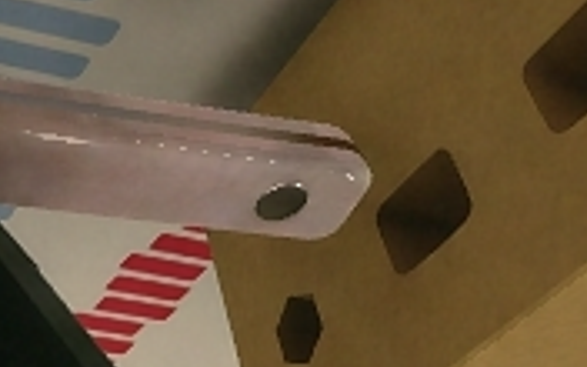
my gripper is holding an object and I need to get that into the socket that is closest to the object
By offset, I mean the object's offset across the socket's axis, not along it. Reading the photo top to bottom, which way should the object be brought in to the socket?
Toward the bottom
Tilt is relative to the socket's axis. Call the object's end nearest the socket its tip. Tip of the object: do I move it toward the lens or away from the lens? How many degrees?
Toward the lens, 2°
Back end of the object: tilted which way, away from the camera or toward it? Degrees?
Toward the camera, 2°
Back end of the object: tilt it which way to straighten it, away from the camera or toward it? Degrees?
Away from the camera, 2°
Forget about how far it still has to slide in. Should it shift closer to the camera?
No
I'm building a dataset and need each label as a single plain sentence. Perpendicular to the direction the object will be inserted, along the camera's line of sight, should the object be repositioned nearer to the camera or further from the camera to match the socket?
It should be repositioned further from the camera.
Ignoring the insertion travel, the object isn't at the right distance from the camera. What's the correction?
Move it farther from the camera.
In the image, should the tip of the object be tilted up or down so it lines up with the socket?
down
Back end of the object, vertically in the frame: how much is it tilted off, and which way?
3°, down
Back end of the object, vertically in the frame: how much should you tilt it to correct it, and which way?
3°, up
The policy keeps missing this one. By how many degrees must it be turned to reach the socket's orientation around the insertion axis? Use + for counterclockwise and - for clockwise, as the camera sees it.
-8°
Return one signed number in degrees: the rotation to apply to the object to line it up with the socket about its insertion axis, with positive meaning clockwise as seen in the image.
8
